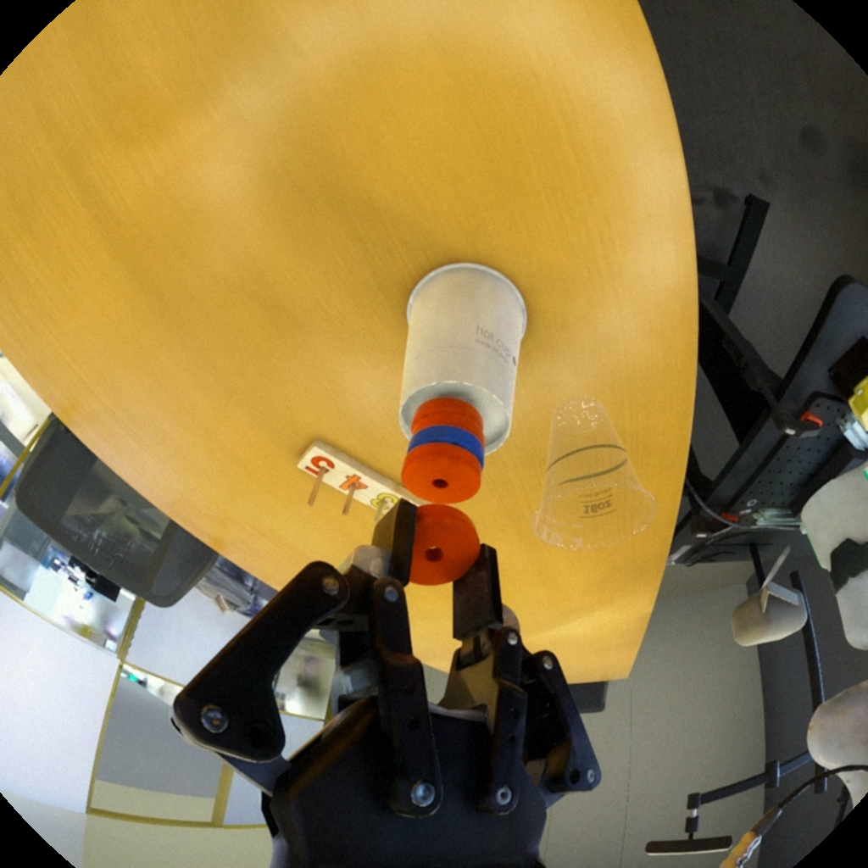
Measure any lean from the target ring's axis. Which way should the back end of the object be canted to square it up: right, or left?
It should be canted left.
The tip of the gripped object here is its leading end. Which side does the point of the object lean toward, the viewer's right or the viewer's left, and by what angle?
The viewer's left, 11°
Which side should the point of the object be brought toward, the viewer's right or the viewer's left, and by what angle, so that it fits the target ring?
The viewer's right, 11°
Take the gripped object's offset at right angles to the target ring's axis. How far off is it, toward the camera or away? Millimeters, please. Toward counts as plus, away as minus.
+2.3 mm
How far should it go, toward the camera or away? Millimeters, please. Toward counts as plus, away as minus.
-2.3 mm
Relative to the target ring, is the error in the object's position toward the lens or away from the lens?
Toward the lens
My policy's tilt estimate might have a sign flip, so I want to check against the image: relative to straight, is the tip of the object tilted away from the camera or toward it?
The tip is tilted away from the camera.
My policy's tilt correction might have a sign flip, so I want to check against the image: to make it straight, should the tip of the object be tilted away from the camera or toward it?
The tip should be tilted toward the camera.
